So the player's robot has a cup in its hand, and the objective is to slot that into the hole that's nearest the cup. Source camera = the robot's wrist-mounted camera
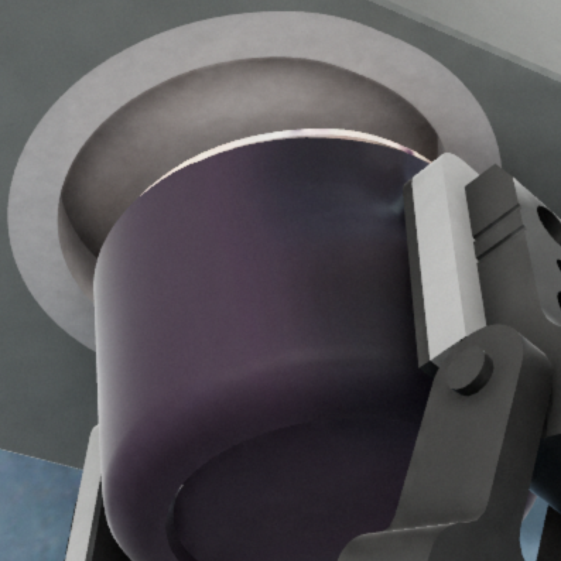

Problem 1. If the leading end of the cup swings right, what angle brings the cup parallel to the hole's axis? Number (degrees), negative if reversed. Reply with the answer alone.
-1
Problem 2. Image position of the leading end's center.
[292, 271]
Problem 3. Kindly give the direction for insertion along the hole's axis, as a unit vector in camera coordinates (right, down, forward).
[-0.08, -0.65, 0.76]
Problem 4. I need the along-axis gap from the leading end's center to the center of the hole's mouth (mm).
9.0 mm
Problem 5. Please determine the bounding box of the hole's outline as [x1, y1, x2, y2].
[58, 58, 453, 354]
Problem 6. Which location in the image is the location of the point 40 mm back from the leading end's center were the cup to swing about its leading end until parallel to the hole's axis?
[331, 488]
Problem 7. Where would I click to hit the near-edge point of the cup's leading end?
[269, 125]
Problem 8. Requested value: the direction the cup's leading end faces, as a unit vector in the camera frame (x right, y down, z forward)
[-0.07, -0.69, 0.72]
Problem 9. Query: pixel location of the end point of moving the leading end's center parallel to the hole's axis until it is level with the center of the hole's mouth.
[285, 231]
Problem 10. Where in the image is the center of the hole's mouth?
[256, 221]
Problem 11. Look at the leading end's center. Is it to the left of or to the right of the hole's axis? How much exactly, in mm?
right, 4.0 mm
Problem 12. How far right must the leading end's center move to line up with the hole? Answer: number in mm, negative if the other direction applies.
-4.0
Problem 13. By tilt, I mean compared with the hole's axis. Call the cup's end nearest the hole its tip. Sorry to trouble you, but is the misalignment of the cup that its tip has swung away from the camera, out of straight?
No
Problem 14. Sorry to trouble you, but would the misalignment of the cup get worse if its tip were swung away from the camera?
No
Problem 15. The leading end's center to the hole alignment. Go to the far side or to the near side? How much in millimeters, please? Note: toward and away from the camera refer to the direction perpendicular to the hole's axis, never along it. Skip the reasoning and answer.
near side, 3.0 mm
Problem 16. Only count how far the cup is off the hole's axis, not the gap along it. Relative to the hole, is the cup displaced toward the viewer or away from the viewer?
Away from the viewer
